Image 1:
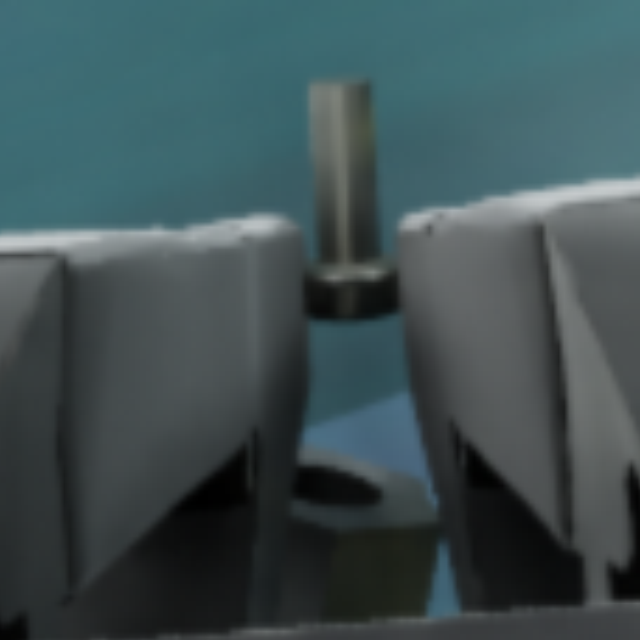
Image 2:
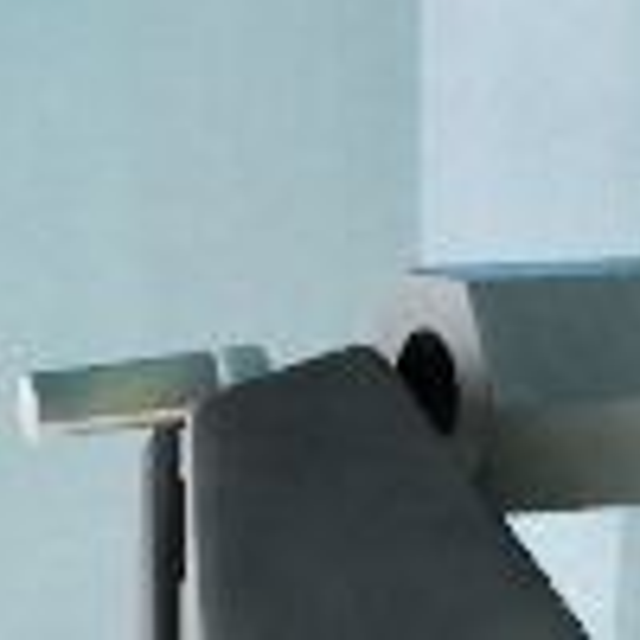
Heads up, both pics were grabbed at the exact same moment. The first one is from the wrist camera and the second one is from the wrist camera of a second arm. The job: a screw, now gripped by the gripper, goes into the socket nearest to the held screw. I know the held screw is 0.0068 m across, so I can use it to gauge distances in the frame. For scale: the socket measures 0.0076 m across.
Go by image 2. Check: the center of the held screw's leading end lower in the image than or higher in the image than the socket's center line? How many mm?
0 mm
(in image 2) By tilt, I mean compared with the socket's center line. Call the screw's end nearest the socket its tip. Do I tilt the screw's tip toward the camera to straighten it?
No.
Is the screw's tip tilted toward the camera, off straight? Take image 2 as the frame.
Yes.
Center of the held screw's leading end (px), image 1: (354, 310)
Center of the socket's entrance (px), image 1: (323, 485)
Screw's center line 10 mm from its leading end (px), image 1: (345, 149)
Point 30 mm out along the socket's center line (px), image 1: (417, 8)
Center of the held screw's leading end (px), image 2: (266, 400)
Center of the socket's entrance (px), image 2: (426, 392)
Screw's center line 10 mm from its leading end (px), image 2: (100, 422)
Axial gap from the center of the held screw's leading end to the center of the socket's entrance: 11 mm
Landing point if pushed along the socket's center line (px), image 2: (424, 391)
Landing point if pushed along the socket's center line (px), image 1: (319, 483)
